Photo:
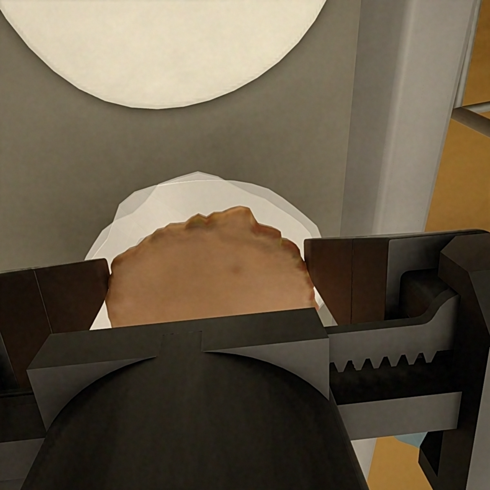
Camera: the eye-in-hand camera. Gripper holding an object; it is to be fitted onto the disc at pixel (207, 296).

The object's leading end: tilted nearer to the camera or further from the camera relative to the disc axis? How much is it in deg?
1° further

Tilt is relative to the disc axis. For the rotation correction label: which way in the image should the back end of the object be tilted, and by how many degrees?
Right, 6°

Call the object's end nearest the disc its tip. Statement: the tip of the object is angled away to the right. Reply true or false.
true

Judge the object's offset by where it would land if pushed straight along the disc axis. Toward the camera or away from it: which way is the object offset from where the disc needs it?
Toward

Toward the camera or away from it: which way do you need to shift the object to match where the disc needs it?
Away
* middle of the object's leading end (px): [210, 300]
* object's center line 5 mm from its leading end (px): [210, 307]
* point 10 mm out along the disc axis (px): [209, 309]
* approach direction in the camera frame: [-0.19, -0.55, 0.81]
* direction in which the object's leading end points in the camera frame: [-0.08, -0.55, 0.83]
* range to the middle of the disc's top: 21.3 cm
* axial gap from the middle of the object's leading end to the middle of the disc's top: 21.9 mm
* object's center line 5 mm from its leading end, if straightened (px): [212, 307]
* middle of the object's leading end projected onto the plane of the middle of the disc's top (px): [204, 271]
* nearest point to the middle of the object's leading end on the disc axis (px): [213, 326]
